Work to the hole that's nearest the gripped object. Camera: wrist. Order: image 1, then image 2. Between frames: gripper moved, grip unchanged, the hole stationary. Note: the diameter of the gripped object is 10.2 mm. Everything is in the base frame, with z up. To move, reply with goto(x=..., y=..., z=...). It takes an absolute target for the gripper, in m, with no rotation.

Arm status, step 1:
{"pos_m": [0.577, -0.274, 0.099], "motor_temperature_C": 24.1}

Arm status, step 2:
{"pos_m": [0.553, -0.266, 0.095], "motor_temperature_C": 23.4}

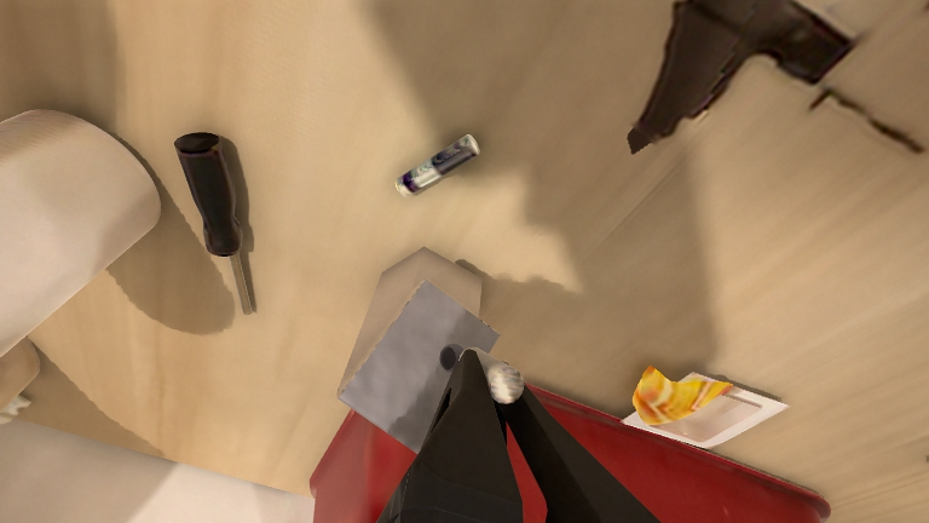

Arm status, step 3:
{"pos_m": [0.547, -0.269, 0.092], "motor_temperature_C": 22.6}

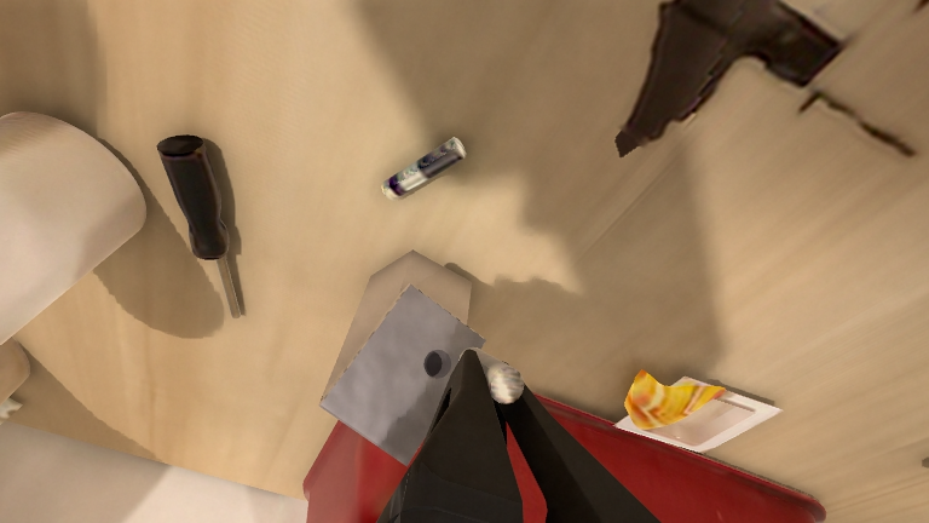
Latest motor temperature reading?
22.6 C
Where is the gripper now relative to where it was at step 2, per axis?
[-0.006, -0.003, -0.003]
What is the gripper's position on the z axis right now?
0.092
